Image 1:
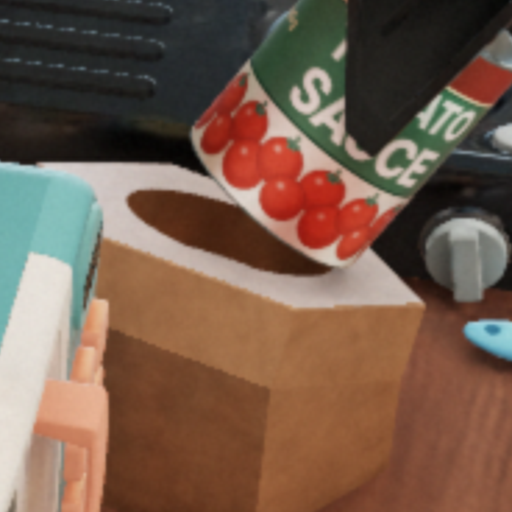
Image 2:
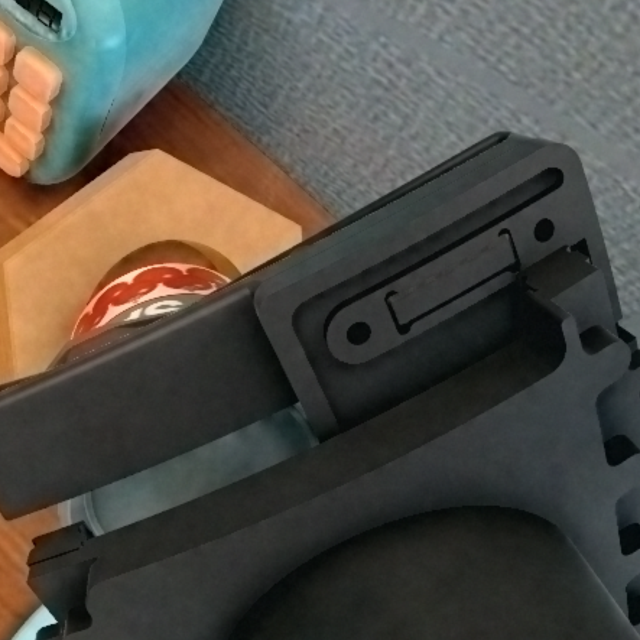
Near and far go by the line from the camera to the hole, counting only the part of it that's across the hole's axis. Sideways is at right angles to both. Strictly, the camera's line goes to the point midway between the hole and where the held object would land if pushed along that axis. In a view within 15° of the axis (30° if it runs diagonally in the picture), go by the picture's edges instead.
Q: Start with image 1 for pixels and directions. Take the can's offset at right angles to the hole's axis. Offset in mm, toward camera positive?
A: 3 mm

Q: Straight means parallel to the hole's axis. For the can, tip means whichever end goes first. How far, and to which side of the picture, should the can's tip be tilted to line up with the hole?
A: 21.3° to the right

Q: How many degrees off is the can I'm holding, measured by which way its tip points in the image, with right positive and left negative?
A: -21.3°

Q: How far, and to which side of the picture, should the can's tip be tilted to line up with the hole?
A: 21.3° to the right

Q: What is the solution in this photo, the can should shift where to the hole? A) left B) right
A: A

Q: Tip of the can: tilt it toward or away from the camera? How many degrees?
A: Toward, 3.5°
